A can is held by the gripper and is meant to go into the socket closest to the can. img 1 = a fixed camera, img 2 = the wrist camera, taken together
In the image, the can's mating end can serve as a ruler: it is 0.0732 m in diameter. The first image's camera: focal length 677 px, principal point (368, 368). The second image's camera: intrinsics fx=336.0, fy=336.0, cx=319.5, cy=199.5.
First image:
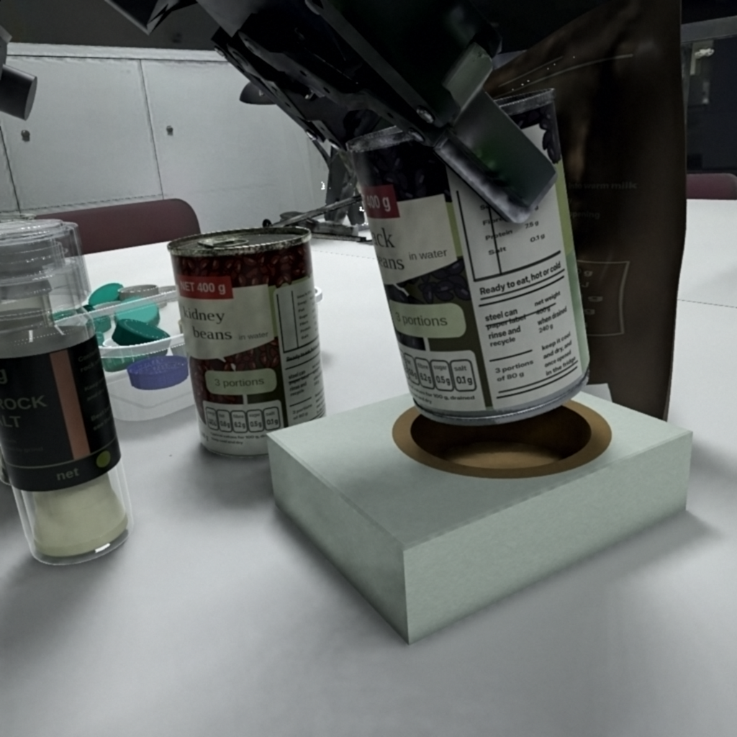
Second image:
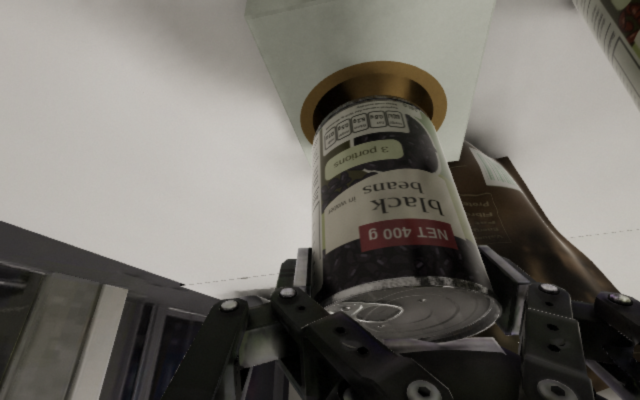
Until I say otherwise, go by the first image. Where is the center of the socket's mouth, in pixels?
(498, 427)
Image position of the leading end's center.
(498, 383)
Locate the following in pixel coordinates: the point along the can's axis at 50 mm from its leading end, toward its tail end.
(476, 267)
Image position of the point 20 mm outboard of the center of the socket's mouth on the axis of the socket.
(498, 383)
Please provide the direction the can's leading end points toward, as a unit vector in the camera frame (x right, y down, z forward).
[0.24, 0.91, 0.35]
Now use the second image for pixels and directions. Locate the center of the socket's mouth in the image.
(371, 121)
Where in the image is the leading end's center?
(372, 146)
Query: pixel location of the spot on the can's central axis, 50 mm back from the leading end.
(383, 212)
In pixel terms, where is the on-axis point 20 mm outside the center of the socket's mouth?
(374, 146)
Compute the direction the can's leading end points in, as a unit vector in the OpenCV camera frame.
[-0.02, -0.78, 0.63]
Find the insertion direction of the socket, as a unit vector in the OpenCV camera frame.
[0.00, -0.88, 0.48]
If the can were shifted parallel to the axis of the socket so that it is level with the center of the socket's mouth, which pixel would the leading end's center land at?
(369, 120)
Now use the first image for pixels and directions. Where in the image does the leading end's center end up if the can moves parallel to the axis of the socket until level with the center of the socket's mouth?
(499, 428)
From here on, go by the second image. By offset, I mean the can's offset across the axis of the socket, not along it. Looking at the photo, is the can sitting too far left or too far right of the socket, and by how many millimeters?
Too far left, 1.1 mm
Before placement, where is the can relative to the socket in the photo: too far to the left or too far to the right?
It's too far to the left.
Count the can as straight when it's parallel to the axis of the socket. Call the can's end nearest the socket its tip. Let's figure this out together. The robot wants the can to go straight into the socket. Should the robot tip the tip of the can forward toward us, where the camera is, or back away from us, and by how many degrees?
Forward toward us, 10 degrees.
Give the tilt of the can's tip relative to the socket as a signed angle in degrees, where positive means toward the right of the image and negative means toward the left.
-3°
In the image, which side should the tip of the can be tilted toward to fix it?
Right
